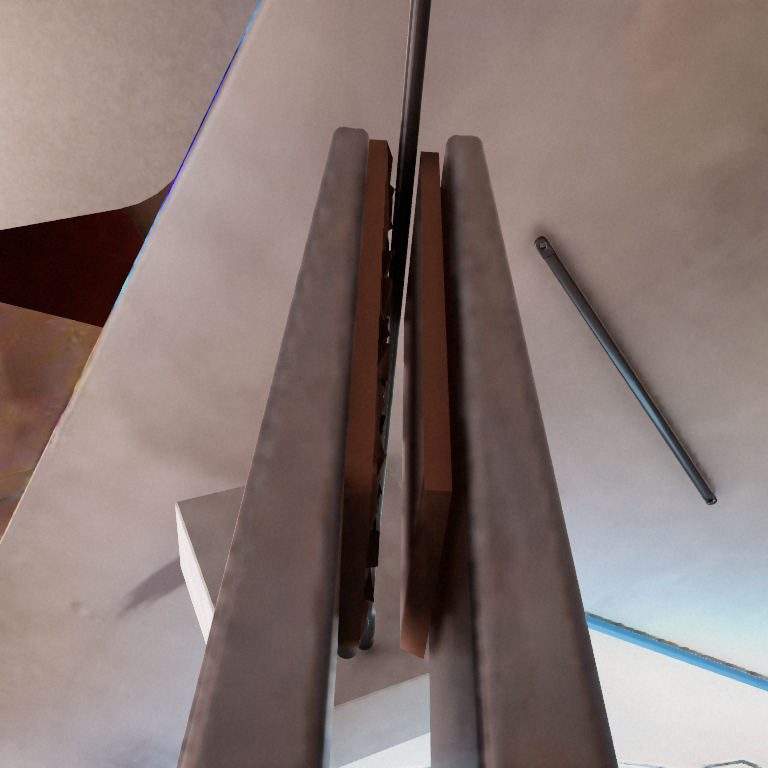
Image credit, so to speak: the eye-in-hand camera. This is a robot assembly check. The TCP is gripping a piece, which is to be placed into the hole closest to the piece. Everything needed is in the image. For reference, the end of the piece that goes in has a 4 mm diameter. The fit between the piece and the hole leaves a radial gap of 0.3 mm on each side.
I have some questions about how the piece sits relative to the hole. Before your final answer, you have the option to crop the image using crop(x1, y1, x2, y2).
crop(320, 580, 430, 690)
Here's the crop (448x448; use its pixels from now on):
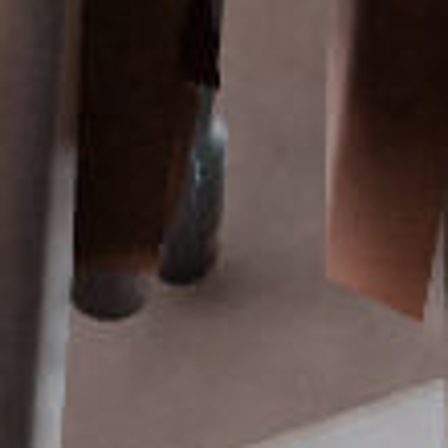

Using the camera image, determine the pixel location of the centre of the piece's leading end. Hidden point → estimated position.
[179, 263]

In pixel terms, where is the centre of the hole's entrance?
[108, 281]

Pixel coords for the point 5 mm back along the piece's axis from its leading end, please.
[183, 216]

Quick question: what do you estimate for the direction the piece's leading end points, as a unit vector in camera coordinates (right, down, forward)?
[-0.06, 0.69, 0.72]

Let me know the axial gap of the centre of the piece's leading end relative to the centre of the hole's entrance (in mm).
0 mm

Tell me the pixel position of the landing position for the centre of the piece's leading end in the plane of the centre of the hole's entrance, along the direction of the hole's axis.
[179, 263]

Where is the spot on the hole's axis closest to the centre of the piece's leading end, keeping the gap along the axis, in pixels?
[108, 281]

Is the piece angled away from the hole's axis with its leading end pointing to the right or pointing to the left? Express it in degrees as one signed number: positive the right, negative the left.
1

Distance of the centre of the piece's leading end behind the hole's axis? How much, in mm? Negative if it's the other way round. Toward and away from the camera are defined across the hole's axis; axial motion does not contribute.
2

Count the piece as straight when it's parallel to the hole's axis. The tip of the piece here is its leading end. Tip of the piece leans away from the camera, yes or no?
Yes
